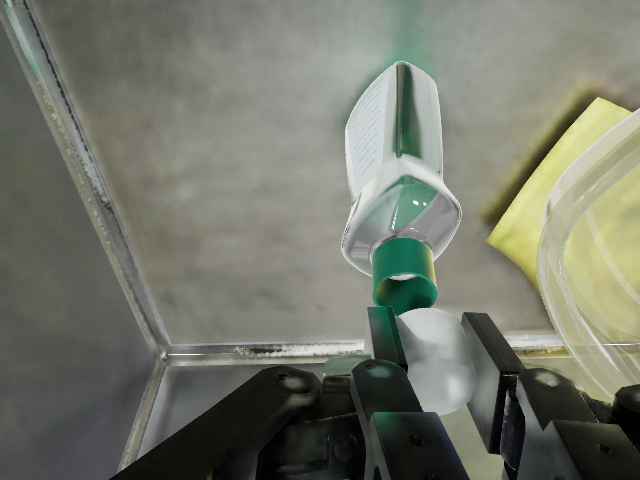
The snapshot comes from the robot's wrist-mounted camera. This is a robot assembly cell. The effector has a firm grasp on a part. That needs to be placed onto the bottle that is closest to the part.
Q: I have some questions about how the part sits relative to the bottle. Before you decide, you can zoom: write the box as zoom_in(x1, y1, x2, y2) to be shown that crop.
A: zoom_in(280, 190, 520, 430)
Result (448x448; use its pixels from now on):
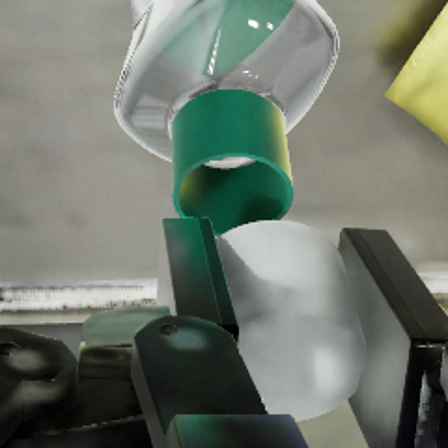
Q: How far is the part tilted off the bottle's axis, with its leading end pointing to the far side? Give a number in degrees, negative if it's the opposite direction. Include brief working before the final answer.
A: Leading end at x=267, y=276
10 mm back along its center line: x=277, y=325
If it were straight, that would be at x=273, y=329
The difference has a component of 4.1 px to the near side
At about 4.3 px/mm, that's 4.1 / 4.3 = 1.0 mm
Its rear end leans asin(1.0 / 10) = 6° that way, so its leading end points to the far side
So: 6
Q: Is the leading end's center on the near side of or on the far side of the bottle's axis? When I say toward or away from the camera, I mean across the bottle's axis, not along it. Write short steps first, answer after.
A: Leading end at x=267, y=276, bottle at x=232, y=196
Gap along the axis ≈ 19.9 mm
Pushed straight on, it lands at x=257, y=183
Its miss has a component of 11.6 px to the near side
Scale that way ≈ 4.21 px/mm
Offset = 11.6 / 4.21 = 2.8 mm
So: Near side
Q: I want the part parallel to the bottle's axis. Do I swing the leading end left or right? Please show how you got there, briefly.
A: Leading end at x=267, y=276
10 mm back along its center line: x=277, y=325
If it were straight, that would be at x=273, y=329
The difference has a component of 4.5 px right
At about 7.01 px/mm, that's 4.5 / 7.01 = 0.6 mm
Its rear end leans asin(0.6 / 10) = 3° that way, so its leading end points left
So: Right
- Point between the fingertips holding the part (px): x=263, y=293
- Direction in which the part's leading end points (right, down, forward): [0.00, -0.57, 0.82]
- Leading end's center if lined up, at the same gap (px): x=240, y=289
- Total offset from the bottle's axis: 5.1 mm
